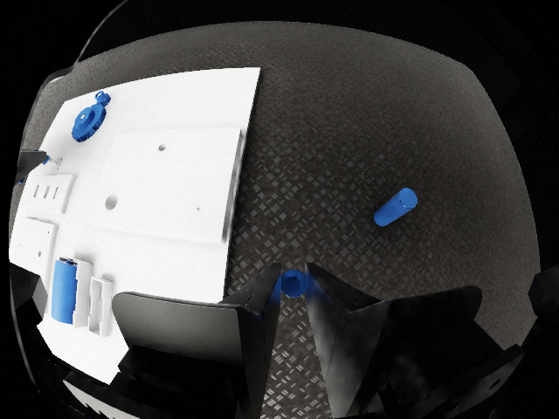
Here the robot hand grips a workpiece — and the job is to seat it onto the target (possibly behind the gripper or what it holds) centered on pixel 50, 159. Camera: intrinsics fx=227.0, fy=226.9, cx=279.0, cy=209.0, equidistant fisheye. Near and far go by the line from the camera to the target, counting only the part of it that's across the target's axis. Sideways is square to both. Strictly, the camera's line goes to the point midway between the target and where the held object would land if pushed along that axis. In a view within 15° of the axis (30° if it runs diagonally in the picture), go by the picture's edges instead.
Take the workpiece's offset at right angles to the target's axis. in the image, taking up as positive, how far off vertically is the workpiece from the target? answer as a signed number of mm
-5 mm
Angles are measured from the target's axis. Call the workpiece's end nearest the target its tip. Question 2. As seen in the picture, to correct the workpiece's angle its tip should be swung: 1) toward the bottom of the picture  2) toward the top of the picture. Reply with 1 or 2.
2
